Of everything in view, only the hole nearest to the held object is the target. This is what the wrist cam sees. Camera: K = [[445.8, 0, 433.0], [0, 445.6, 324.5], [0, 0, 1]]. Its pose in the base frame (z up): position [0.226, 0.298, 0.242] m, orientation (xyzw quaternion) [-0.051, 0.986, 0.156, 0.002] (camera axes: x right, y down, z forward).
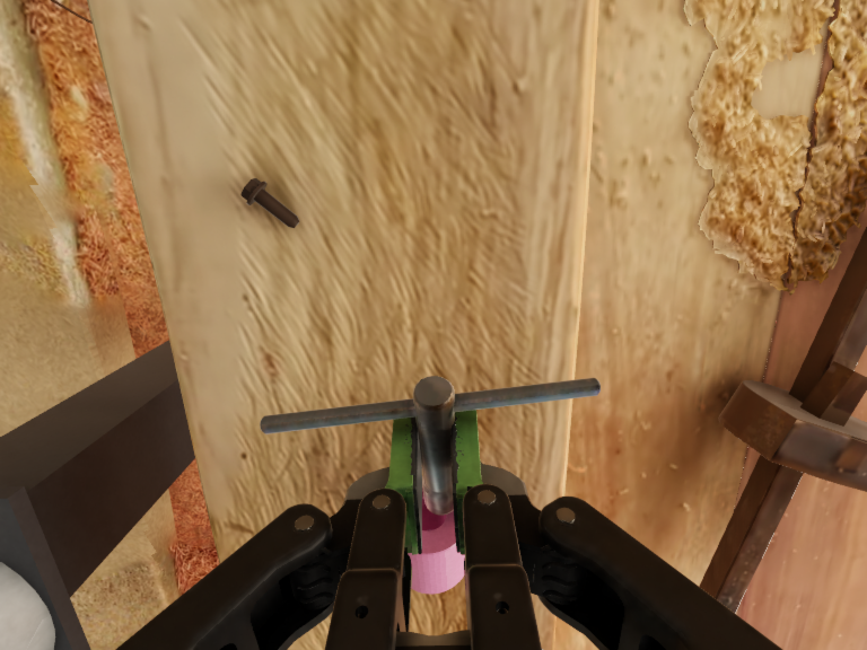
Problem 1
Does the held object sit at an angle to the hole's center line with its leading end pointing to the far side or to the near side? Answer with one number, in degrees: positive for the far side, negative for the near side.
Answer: 12
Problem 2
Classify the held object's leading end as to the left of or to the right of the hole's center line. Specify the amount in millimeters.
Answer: right, 6 mm
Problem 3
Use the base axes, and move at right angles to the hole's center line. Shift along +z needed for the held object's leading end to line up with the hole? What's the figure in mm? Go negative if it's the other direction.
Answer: 5
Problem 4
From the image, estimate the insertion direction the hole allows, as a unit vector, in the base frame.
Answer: [-0.14, 0.95, -0.26]
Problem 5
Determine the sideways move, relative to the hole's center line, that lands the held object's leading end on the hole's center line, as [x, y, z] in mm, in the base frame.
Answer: [5.5, 2.1, 4.7]
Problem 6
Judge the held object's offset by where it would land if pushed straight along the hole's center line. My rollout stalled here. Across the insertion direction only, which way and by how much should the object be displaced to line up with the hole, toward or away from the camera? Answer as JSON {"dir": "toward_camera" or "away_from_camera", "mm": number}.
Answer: {"dir": "toward_camera", "mm": 4}
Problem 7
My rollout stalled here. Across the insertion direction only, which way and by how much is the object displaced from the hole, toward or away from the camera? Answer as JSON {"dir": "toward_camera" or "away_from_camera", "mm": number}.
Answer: {"dir": "away_from_camera", "mm": 4}
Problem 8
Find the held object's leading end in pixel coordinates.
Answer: [441, 499]
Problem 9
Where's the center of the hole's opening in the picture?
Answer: [428, 513]
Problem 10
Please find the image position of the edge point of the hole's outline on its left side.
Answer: [409, 515]
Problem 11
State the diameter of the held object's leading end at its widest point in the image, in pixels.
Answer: 34 px
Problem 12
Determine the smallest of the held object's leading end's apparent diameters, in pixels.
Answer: 33 px
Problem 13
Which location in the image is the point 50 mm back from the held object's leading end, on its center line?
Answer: [436, 437]
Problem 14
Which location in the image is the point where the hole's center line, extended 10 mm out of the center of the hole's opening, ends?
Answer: [426, 499]
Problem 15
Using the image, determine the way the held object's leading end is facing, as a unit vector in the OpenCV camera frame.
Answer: [0.05, 0.71, 0.71]
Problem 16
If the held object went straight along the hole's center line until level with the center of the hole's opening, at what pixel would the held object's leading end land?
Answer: [441, 503]
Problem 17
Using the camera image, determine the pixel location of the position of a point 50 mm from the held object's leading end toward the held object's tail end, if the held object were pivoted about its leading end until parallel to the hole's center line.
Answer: [436, 413]
